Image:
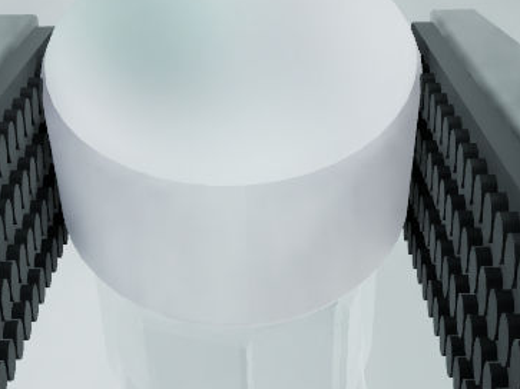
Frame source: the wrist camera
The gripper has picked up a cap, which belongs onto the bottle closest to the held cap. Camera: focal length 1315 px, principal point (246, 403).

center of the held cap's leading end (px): (235, 205)
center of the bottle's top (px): (235, 249)
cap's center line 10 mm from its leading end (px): (233, 128)
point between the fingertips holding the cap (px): (235, 127)
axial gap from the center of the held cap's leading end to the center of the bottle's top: 0.33 cm
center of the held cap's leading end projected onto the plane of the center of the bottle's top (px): (236, 232)
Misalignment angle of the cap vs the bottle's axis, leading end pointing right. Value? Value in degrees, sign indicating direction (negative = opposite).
0
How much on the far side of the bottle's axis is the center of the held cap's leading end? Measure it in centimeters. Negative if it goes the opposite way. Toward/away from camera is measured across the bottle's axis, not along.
0.27
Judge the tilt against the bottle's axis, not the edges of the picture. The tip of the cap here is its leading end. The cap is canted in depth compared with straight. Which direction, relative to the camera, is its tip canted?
Away from the camera
